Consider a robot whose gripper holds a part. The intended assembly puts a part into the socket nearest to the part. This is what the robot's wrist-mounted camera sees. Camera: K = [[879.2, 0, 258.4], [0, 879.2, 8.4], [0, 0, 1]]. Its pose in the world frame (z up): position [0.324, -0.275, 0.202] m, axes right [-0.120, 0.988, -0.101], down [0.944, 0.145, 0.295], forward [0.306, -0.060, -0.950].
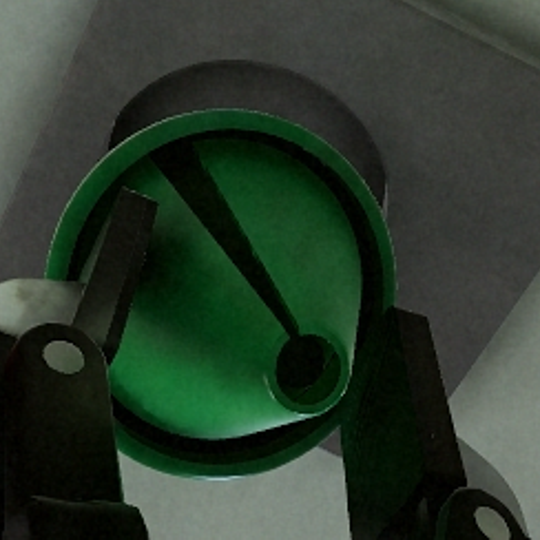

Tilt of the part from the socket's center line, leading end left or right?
Left

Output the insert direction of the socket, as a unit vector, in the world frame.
[0.00, 0.00, -1.00]

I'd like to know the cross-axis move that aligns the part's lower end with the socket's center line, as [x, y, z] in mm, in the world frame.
[0.4, -0.3, 0.0]

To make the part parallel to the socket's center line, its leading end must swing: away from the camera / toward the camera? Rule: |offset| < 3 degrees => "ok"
Toward

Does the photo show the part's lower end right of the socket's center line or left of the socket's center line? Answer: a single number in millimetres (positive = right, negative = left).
0.3

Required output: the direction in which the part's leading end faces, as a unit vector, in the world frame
[0.45, -0.24, -0.86]

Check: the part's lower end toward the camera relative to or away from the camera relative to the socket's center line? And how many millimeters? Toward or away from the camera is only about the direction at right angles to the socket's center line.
Toward, 0.4 mm
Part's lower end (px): (220, 282)
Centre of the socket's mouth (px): (239, 197)
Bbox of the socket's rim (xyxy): [96, 59, 387, 322]
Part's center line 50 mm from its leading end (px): (276, 337)
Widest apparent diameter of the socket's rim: 293 px
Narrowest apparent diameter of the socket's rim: 258 px
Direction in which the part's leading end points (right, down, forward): [-0.21, 0.14, 0.97]
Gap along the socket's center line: 35.2 mm
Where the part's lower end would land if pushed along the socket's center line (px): (241, 196)
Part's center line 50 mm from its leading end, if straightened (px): (172, 479)
